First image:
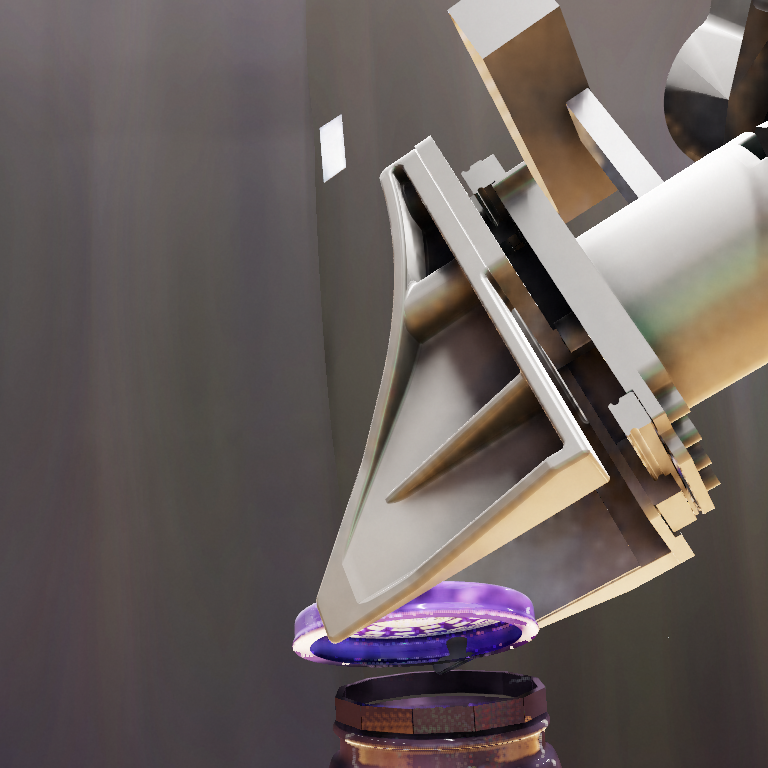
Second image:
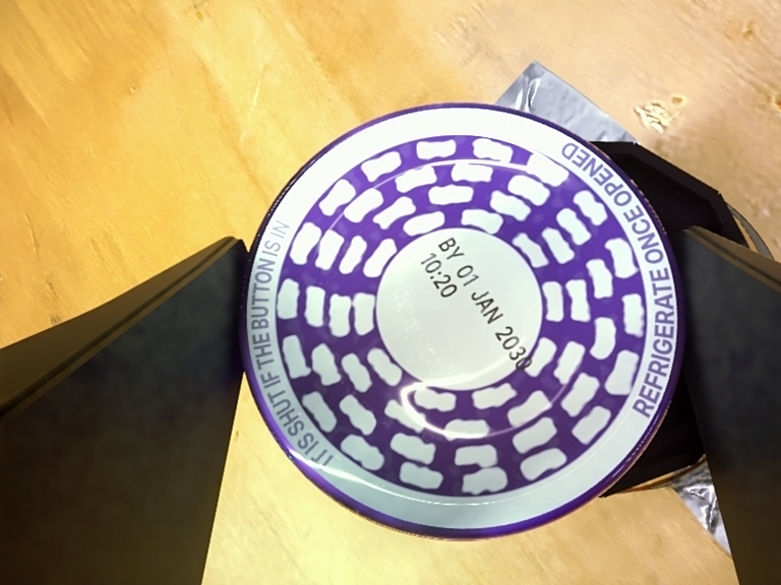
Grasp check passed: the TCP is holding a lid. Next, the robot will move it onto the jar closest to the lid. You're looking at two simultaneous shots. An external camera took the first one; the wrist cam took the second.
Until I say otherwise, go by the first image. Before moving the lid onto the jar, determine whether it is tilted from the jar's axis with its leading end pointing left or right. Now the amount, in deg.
Right, 2 degrees
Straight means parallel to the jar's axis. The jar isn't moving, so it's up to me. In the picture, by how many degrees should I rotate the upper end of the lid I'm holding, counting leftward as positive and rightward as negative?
-2°
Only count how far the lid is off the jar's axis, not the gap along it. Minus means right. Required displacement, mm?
-5.6 mm
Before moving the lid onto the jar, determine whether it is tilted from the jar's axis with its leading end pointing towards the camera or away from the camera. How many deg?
Towards, 19 degrees
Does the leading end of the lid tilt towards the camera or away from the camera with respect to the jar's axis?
Towards
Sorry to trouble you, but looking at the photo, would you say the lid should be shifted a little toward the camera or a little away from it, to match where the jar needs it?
away
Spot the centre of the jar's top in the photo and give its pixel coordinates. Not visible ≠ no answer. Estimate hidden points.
(438,686)
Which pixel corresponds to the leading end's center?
(416,643)
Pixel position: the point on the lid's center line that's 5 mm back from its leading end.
(414,624)
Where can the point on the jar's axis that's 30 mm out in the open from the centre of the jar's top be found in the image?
(432,579)
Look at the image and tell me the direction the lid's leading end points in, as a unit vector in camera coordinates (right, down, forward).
[0.06, 0.88, -0.46]
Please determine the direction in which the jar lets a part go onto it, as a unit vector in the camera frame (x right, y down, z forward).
[0.05, 0.99, -0.15]
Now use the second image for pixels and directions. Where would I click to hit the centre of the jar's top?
(569,313)
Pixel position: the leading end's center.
(456,316)
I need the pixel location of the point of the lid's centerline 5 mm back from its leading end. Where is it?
(458,310)
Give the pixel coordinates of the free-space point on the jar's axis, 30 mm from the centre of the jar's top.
(544,305)
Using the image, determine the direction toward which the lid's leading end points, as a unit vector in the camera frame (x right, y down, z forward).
[0.05, 0.22, 0.98]
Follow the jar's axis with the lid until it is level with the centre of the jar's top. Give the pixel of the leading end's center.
(477,318)
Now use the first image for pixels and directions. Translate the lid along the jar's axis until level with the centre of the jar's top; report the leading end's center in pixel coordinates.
(418,697)
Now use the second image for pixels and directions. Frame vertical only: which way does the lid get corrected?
Toward the top
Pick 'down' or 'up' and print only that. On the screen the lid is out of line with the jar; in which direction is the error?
down
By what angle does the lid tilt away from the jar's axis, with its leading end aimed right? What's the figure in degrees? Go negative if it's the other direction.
-16
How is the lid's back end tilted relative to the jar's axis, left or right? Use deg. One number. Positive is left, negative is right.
-16
